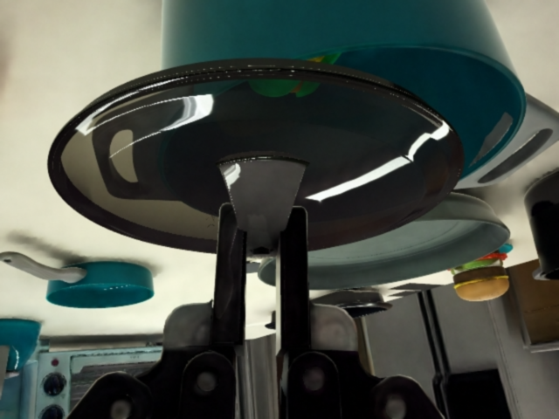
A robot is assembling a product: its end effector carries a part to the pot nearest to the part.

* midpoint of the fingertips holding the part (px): (261, 215)
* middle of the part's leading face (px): (260, 181)
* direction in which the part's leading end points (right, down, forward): [-0.04, -0.92, 0.39]
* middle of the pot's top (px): (337, 164)

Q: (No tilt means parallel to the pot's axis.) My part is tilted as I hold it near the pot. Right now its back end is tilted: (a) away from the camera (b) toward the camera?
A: b

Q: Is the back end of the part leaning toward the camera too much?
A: Yes

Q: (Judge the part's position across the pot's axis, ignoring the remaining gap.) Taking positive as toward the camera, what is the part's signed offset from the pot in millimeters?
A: +12.6 mm

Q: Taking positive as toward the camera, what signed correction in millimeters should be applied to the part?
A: -12.6 mm
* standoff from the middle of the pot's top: 0.77 cm

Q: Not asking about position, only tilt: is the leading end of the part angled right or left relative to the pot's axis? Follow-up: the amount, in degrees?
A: right, 4.4 deg
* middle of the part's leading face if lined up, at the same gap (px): (341, 186)
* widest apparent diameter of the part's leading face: 390 px
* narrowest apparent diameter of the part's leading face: 184 px
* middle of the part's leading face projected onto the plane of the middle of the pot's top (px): (257, 158)
